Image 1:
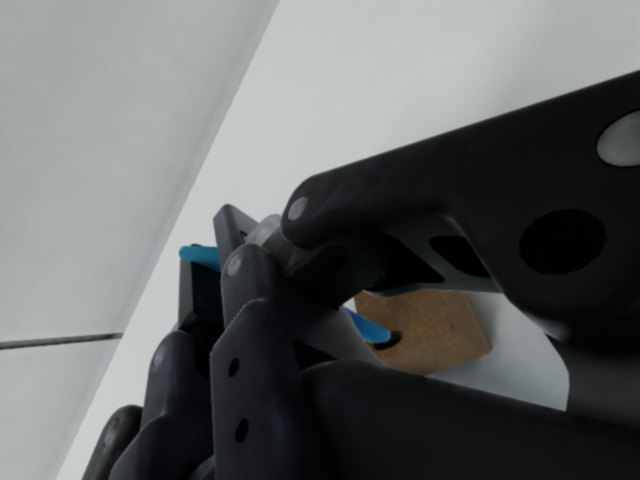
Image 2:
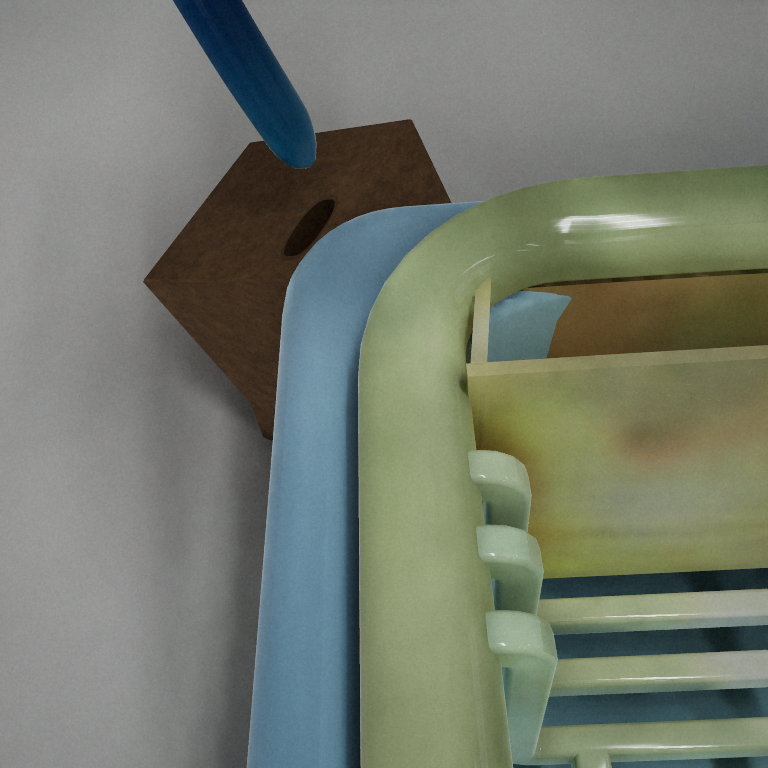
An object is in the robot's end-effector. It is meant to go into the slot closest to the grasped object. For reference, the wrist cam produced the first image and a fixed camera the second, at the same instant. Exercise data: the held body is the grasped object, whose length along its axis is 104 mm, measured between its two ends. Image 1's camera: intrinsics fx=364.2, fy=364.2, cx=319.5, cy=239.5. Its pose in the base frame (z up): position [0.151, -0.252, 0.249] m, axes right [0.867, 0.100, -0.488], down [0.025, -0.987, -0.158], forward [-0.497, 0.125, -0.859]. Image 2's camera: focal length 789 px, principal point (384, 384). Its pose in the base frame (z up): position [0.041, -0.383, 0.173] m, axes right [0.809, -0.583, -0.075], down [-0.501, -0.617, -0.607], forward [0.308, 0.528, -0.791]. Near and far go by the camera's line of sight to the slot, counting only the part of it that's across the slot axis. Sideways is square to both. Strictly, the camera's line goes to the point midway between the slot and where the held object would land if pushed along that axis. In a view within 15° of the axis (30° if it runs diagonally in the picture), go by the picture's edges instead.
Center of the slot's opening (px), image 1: (387, 340)
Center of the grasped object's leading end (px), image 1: (386, 339)
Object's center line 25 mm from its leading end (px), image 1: (354, 324)
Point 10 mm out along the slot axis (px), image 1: (376, 335)
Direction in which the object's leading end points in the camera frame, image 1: [0.64, 0.43, 0.64]
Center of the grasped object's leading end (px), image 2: (309, 163)
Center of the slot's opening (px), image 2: (309, 227)
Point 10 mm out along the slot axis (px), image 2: (283, 186)
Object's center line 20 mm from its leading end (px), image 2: (250, 67)
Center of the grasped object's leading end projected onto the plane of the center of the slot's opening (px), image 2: (337, 209)
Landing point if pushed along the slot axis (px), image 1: (397, 345)
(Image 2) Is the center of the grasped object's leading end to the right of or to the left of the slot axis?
Right
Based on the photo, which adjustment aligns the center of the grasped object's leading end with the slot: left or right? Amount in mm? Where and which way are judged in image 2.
6.5 mm left
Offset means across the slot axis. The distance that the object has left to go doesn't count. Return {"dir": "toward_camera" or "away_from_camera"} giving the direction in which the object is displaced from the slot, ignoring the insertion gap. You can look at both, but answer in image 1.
{"dir": "toward_camera"}
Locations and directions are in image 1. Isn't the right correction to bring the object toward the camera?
No
